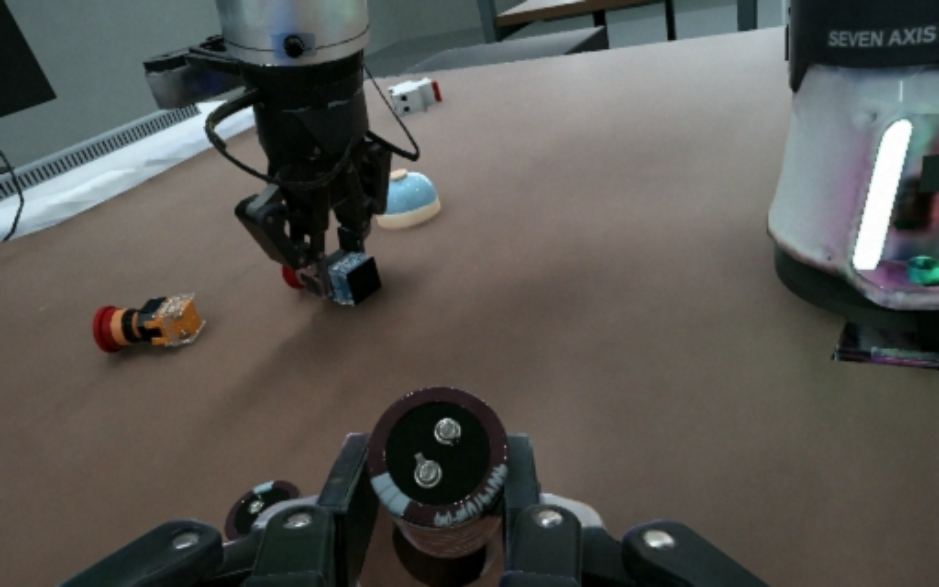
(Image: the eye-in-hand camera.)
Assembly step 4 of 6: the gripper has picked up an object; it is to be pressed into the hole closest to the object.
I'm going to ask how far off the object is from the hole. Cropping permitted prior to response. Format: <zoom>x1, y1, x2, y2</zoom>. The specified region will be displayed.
<zoom>360, 377, 570, 587</zoom>
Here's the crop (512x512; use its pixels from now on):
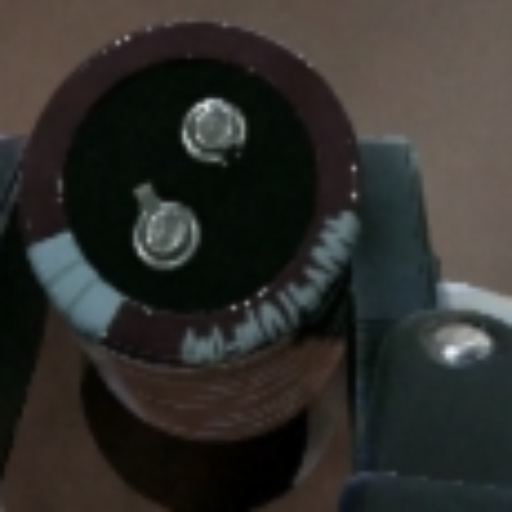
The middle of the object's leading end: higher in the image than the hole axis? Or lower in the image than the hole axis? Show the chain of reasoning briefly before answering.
Leading end at (218, 297), hole at (212, 370)
Gap along the axis ≈ 18.3 mm
Pushed straight in, it lands at (204, 334)
Its miss has a component of 36.4 px up in the image
Scale that way ≈ 8.63 px/mm
Offset = 36.4 / 8.63 = 4.2 mm
So: higher
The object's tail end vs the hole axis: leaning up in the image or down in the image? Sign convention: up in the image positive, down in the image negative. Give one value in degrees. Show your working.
Leading end at (218, 297)
30 mm back along its center line: (201, 226)
If it were straight, that would be at (247, 220)
The difference has a component of 7.1 px down in the image
At about 10.51 px/mm, that's 7.1 / 10.51 = 0.7 mm
Its tail end leans asin(0.7 / 30) = 1° that way, so its leading end points up in the image
So: -1
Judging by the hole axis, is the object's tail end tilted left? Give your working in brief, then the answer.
Leading end at (218, 297)
30 mm back along its center line: (201, 226)
If it were straight, that would be at (247, 220)
The difference has a component of 45.9 px left
At about 10.41 px/mm, that's 45.9 / 10.41 = 4.4 mm
Its tail end leans asin(4.4 / 30) = 8° that way, so its leading end points right
So: yes
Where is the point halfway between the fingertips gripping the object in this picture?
(210, 236)
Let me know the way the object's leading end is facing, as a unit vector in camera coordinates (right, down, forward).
[0.03, 0.50, 0.86]
